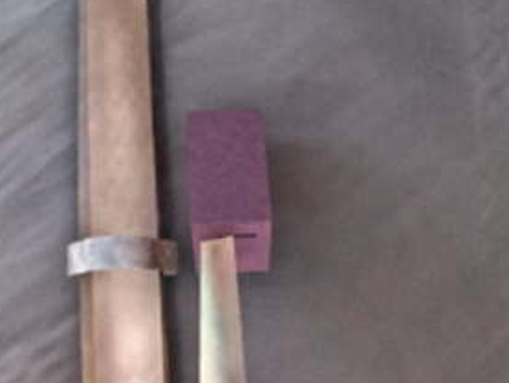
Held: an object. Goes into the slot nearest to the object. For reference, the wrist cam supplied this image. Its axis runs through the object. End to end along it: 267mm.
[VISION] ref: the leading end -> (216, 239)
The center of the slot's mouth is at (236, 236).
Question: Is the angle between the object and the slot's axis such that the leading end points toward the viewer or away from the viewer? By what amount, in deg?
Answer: away, 9°

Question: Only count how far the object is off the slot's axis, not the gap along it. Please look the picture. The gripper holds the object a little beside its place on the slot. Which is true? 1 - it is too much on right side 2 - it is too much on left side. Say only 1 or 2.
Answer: 2

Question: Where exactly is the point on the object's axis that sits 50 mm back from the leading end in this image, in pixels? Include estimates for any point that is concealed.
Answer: (222, 357)

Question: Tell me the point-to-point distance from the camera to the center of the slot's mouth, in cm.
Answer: 30.4 cm

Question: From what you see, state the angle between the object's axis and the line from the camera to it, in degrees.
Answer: 52°

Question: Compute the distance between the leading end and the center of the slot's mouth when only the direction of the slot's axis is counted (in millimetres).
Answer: 1.1 mm

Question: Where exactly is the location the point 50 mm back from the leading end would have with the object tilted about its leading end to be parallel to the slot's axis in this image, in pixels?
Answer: (223, 367)

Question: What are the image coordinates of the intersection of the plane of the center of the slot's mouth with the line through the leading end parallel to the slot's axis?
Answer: (216, 236)

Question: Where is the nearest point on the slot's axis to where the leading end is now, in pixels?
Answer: (236, 238)

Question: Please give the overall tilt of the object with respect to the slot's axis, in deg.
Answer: 9°
